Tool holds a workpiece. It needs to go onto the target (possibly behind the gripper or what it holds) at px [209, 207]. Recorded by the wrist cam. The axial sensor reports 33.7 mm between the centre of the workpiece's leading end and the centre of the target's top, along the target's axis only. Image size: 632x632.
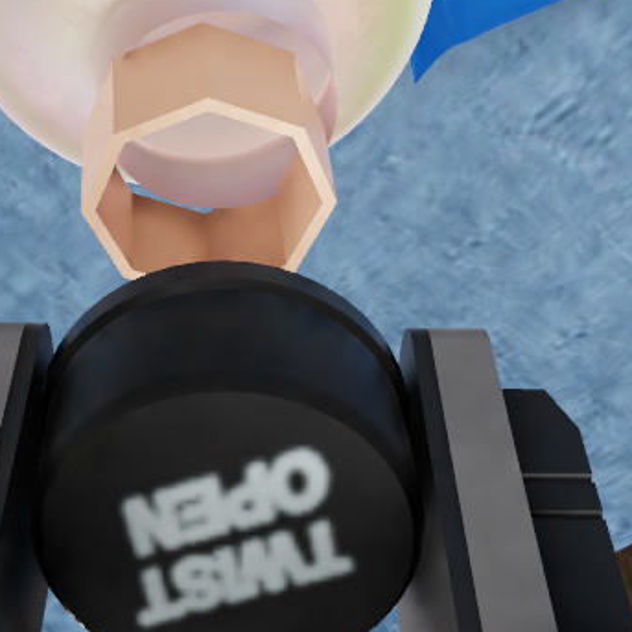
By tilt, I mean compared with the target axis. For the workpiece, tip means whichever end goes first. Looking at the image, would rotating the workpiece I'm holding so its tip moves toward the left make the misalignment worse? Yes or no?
No

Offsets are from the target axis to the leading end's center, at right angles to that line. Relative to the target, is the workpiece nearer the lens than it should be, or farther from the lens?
Nearer

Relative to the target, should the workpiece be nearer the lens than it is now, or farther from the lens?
Farther

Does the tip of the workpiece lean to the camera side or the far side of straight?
It leans to the far side, by 15.7°.

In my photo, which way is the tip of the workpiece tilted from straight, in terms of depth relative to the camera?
Away from the camera

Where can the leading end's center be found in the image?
(223, 426)

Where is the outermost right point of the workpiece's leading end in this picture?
(409, 418)

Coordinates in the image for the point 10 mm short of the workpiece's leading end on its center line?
(222, 493)

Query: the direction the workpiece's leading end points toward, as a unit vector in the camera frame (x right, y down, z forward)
[0.03, -0.57, 0.82]

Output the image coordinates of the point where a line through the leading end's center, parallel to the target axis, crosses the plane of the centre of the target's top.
(207, 185)
